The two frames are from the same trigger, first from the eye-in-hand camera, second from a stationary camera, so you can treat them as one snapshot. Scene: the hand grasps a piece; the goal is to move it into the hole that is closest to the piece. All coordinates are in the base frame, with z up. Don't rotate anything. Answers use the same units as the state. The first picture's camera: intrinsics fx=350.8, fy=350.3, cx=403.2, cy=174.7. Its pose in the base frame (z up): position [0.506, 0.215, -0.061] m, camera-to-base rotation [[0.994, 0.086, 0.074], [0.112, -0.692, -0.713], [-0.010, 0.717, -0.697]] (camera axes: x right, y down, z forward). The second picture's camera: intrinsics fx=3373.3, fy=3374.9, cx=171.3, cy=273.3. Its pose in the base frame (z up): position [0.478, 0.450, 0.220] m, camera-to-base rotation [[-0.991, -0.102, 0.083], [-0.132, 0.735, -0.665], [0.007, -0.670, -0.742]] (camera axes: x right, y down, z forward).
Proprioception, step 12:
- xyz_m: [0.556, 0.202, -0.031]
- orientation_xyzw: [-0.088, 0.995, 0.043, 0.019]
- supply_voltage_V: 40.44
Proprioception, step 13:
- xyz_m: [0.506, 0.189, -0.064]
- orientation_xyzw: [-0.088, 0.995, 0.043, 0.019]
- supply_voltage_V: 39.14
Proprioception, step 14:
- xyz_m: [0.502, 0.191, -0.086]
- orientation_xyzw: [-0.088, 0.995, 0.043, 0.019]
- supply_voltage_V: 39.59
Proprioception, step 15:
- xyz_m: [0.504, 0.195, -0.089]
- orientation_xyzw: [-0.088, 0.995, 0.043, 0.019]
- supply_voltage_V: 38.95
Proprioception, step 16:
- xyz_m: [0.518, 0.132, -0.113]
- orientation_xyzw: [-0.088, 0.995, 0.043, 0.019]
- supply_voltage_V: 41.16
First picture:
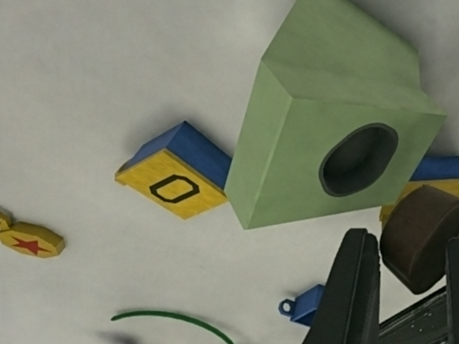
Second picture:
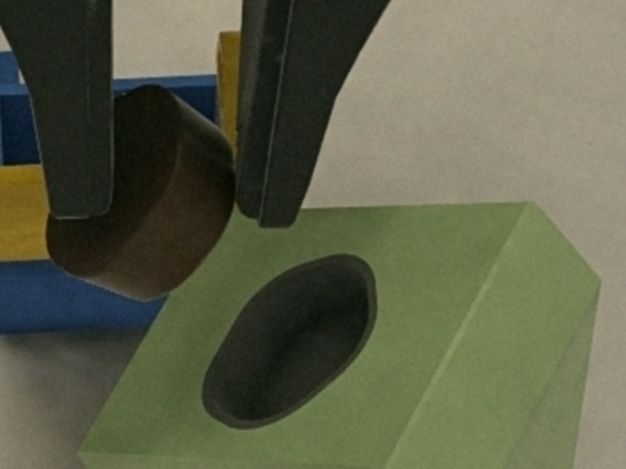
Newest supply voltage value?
41.16 V
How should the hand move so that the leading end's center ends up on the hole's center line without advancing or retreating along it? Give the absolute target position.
[0.521, 0.130, -0.115]
